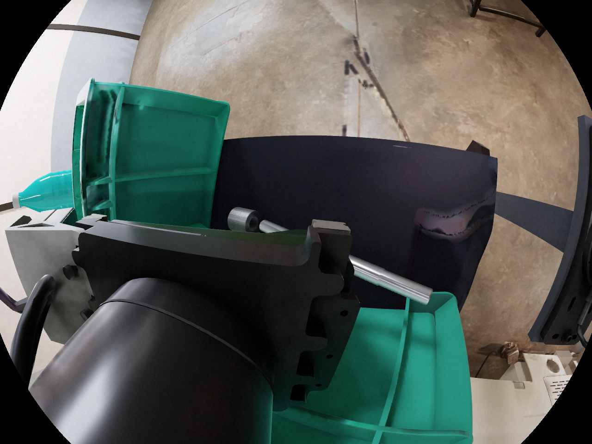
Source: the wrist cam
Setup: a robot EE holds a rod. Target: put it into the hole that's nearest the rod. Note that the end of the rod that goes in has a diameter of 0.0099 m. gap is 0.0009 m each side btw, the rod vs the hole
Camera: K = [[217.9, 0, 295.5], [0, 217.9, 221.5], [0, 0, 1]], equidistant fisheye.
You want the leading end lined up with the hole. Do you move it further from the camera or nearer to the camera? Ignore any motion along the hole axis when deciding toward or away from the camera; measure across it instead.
nearer

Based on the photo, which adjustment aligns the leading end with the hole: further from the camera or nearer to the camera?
nearer

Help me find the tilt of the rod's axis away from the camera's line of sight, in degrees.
43°

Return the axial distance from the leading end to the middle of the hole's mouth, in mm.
6.8 mm

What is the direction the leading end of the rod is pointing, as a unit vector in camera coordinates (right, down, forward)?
[-0.72, -0.27, 0.63]

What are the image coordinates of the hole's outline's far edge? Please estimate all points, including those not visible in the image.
[257, 224]

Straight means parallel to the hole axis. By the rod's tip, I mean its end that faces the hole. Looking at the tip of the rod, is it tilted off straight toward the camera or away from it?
Away

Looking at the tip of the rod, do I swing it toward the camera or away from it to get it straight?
Toward

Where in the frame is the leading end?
[263, 225]

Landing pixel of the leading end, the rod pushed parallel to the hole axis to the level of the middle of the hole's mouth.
[257, 223]

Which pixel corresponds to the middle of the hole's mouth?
[253, 223]

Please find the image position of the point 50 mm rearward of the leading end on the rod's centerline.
[308, 245]
